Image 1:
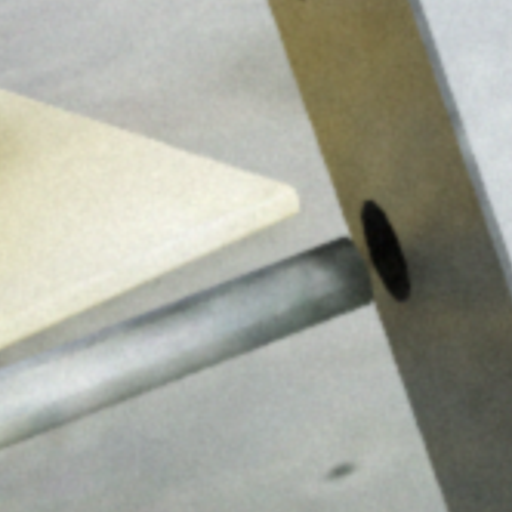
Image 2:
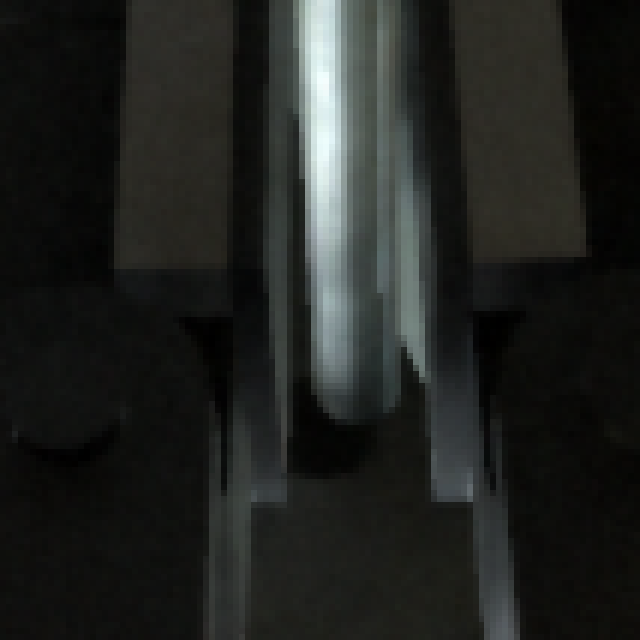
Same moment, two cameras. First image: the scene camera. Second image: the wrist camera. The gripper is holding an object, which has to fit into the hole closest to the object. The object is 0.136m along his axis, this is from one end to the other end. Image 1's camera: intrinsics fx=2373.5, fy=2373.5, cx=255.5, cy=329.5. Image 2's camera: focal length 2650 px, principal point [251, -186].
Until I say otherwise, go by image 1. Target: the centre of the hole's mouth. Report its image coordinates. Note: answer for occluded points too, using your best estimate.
[385, 251]

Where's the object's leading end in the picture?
[357, 269]

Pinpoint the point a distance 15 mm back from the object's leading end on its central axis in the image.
[180, 338]

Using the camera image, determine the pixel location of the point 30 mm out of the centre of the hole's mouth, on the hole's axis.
[18, 388]

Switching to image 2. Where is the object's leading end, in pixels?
[357, 388]

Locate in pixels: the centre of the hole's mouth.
[320, 425]

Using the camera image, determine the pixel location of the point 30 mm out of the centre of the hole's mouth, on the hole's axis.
[302, 124]

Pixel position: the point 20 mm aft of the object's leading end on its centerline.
[350, 188]

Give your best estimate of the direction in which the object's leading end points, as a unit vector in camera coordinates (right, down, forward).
[0.05, 0.76, 0.64]

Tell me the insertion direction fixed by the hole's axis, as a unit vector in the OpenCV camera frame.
[0.05, 0.75, 0.66]

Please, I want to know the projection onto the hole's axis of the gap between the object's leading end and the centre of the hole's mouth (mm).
1.7

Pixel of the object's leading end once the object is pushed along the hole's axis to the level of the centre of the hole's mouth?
[357, 404]

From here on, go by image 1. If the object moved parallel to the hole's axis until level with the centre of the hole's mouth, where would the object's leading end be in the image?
[377, 262]

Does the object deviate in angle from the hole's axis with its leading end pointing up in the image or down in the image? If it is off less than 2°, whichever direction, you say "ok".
ok

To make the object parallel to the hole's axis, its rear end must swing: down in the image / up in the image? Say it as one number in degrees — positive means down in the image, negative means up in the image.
-0.8

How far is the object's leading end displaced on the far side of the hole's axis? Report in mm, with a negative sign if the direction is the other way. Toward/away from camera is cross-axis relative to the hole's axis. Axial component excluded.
3.0

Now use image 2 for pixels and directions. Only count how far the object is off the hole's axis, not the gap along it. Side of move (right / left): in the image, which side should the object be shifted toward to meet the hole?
Left

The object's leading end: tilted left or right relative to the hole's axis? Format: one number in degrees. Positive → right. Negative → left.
-0.4
